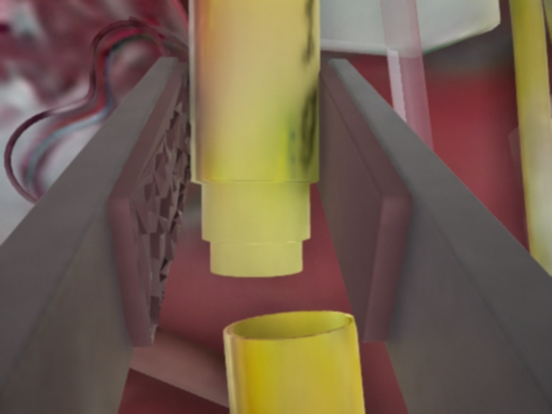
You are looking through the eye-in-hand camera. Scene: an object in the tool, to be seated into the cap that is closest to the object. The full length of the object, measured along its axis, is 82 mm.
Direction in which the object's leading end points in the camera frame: [0.01, 1.00, 0.02]
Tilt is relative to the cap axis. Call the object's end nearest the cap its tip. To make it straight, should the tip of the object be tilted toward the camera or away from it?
The tip should be tilted 2.9° toward the camera.
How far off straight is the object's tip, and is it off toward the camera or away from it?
2.9°, away from the camera
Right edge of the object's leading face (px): (302, 269)
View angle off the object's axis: 81.6 degrees
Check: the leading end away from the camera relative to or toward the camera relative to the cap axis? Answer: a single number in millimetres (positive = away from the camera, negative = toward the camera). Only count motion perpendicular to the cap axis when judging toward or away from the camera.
2
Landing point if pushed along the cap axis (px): (261, 324)
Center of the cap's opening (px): (289, 324)
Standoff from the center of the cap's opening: 10 mm
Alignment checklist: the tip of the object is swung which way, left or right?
left
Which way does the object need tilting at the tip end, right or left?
Right
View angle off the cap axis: 78.0 degrees
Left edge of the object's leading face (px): (210, 270)
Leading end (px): (256, 269)
